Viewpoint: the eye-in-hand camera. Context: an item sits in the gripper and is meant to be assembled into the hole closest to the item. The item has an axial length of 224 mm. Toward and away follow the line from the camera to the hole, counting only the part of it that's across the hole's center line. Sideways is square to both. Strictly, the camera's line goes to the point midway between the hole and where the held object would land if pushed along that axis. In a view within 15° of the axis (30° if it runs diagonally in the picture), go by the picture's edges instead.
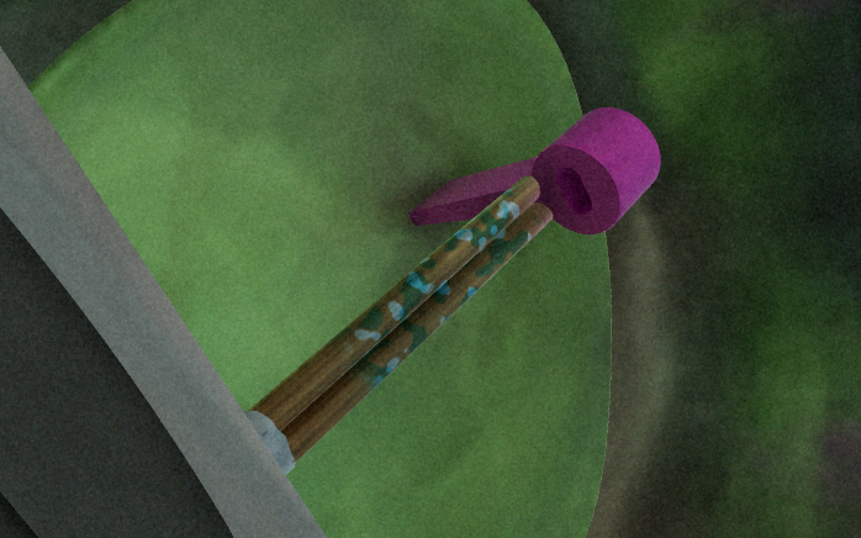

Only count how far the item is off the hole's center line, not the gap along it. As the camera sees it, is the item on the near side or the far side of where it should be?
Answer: the near side

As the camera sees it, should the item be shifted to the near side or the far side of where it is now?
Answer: the far side

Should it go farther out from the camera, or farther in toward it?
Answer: Farther out from the camera, 4 mm.

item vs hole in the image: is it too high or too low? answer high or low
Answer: high
